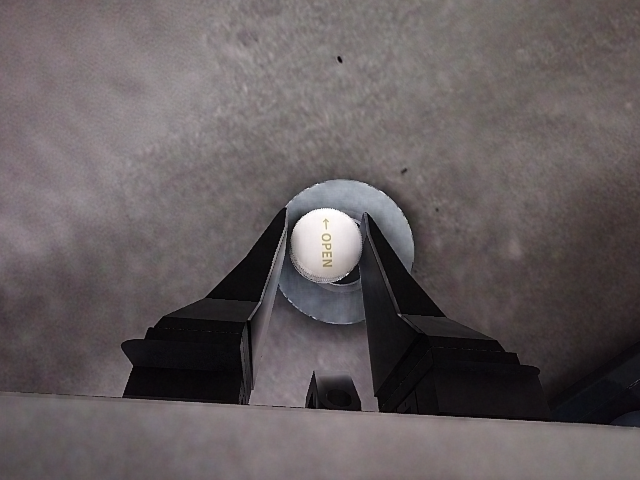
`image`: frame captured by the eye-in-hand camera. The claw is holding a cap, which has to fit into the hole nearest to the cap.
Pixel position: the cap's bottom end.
(323, 249)

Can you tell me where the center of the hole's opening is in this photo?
(342, 251)

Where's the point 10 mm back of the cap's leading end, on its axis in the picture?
(326, 245)

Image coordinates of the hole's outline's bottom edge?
(342, 285)

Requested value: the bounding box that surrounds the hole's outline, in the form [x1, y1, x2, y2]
[307, 216, 376, 285]

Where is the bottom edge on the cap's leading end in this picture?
(324, 283)

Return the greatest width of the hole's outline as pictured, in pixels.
69

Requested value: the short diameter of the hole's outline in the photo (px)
68

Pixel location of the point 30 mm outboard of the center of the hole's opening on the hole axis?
(347, 249)

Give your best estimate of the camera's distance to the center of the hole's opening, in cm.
17.2 cm

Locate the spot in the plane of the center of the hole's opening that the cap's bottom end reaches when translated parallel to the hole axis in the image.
(323, 250)

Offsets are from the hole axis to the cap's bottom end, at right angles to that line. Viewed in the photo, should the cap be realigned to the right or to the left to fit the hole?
Right

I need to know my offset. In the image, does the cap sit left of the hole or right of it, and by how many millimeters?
Left of it, 9 mm

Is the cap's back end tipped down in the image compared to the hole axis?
no

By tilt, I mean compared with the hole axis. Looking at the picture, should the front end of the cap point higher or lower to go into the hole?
higher

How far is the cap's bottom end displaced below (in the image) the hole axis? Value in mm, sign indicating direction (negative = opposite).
0
